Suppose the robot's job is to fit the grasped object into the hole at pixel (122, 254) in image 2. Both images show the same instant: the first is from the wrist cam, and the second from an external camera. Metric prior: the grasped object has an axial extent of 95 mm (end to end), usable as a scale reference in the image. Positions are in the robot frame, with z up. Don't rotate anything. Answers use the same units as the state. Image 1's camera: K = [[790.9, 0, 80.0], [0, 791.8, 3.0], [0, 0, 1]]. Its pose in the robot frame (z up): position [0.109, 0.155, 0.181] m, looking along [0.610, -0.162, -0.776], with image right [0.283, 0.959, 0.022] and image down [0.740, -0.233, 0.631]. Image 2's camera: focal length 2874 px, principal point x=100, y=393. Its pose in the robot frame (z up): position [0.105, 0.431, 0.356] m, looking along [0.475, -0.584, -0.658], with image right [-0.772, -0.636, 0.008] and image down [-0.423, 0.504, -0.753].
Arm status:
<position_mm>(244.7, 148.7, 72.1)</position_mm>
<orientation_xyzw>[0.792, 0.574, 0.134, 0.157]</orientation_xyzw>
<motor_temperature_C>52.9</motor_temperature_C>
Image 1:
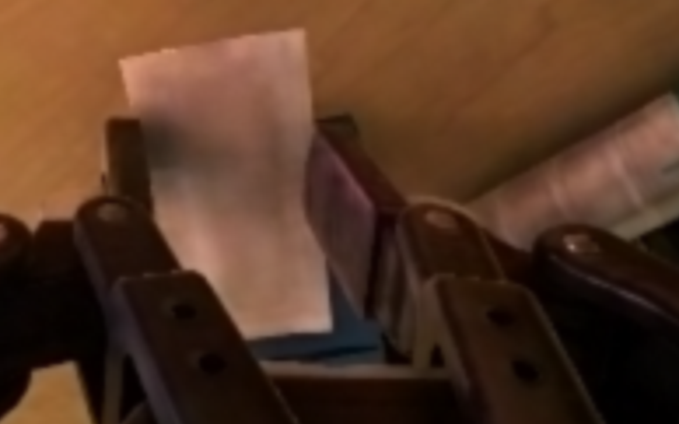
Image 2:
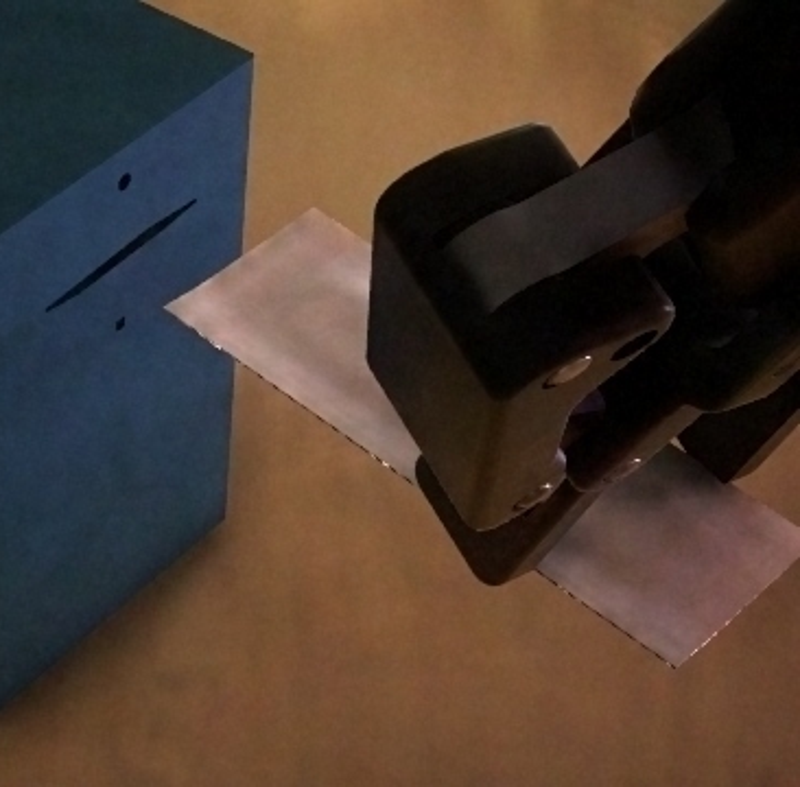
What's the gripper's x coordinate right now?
244.7
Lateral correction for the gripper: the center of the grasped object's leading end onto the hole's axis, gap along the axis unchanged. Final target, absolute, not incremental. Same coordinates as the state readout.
(244.7, 159.9, 72.3)
